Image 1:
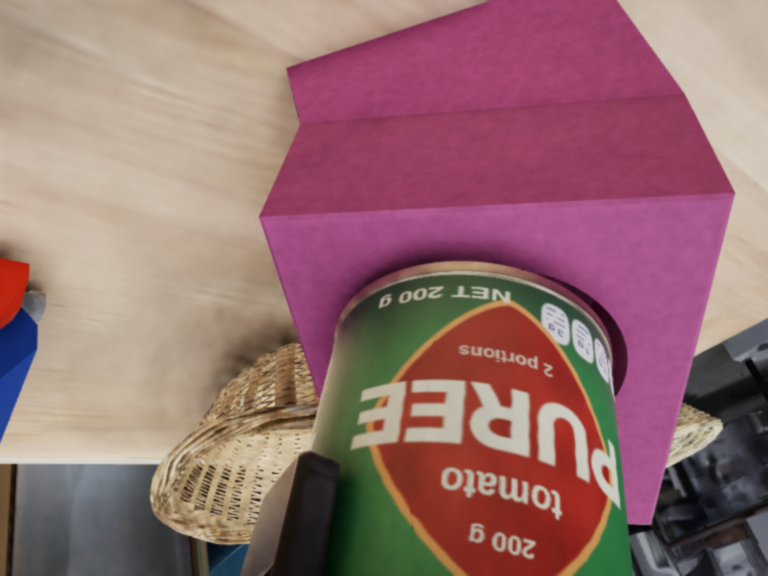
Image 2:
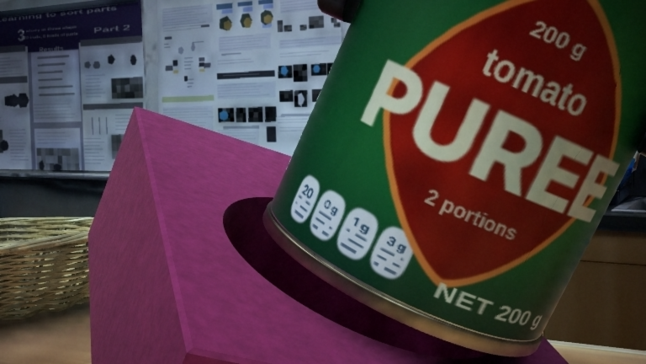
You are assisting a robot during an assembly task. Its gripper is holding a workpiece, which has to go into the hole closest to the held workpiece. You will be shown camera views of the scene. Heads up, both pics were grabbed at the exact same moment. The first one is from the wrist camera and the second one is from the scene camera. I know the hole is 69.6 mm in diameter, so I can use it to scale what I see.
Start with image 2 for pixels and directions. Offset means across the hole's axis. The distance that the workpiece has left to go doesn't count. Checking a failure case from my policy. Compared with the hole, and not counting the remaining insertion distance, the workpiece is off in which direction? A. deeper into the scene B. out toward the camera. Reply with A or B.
B

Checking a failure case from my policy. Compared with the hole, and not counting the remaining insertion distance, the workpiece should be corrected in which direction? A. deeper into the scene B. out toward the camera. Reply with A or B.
A

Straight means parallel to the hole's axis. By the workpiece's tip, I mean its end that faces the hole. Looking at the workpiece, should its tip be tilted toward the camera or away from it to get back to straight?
away

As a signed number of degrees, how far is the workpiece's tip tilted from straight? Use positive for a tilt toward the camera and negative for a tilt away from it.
+5°

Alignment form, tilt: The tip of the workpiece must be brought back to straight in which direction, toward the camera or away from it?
The tip must be brought back 5° away from the camera.

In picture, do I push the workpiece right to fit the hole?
No

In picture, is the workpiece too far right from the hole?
Yes

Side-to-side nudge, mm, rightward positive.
-8.0 mm
